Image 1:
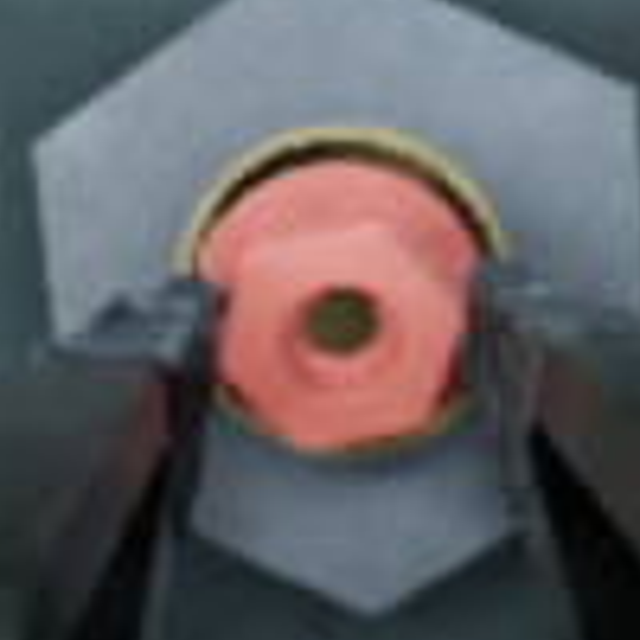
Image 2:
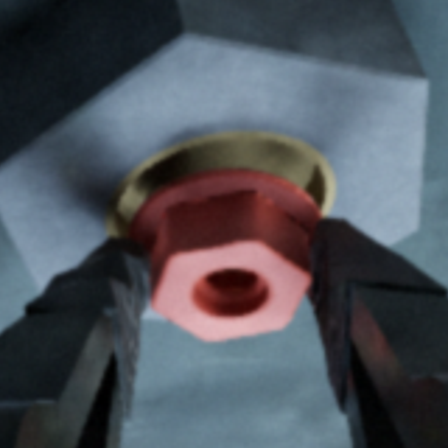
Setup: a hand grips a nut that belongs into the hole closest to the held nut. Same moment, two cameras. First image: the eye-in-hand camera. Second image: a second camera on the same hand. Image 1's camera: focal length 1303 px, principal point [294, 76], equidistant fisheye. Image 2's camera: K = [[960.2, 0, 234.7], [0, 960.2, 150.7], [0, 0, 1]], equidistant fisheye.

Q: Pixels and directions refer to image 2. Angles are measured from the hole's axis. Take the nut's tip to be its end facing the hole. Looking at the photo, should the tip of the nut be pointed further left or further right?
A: It should be pointed further left.
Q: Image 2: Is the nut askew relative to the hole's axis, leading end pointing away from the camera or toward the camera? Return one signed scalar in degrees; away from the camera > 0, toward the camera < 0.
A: 9
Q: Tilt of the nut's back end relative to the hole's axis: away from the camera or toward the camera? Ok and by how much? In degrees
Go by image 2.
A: Toward, 9°
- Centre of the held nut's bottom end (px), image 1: [339, 303]
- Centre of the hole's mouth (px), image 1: [342, 295]
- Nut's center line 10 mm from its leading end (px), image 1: [341, 333]
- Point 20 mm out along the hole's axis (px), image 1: [322, 331]
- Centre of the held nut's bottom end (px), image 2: [226, 237]
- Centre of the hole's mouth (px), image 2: [221, 210]
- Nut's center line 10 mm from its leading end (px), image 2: [229, 281]
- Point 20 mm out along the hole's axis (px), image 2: [244, 305]
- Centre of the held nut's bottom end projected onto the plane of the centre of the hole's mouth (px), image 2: [220, 211]
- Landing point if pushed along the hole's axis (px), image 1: [344, 294]
